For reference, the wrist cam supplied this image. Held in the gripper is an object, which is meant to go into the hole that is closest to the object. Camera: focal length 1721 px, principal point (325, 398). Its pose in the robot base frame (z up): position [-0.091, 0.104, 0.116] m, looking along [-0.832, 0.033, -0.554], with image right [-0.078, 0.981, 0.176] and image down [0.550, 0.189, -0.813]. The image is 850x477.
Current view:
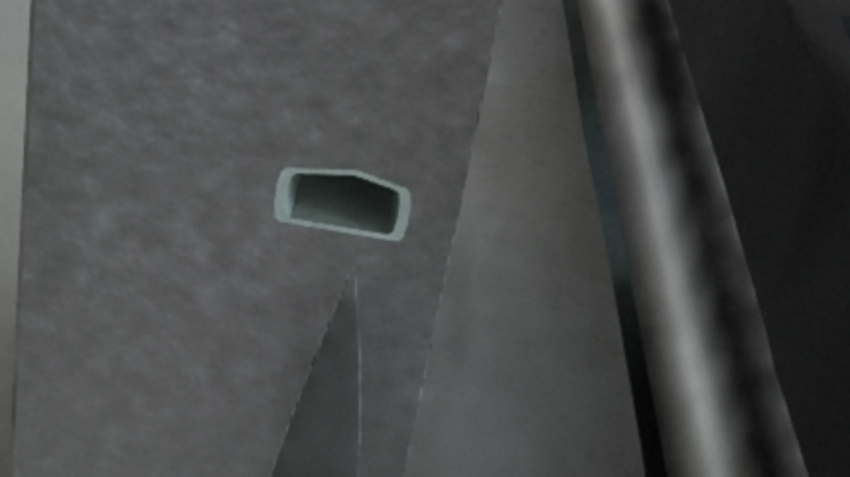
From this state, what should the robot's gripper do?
Shift the object 1.6 mm left and 6.0 mm away from the camera. Then guide it straight in.
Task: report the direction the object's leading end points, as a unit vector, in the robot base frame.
[-1.00, 0.01, 0.03]
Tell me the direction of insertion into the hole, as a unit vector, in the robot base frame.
[-1.00, 0.01, 0.00]
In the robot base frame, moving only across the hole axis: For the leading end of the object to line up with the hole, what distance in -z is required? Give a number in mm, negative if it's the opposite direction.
6.0
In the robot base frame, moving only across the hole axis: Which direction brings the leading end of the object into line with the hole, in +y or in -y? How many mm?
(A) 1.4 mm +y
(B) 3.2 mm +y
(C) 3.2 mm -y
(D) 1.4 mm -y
D
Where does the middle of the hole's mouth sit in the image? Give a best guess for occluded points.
(343, 200)
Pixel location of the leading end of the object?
(352, 270)
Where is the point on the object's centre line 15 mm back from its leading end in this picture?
(332, 397)
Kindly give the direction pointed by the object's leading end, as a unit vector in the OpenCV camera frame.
[0.09, -0.57, 0.82]
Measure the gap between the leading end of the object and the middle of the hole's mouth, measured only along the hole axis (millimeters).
21.5 mm
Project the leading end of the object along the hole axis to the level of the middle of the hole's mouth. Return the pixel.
(374, 136)
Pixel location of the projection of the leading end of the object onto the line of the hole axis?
(317, 340)
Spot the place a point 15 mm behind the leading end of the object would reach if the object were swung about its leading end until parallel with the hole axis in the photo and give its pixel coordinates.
(332, 391)
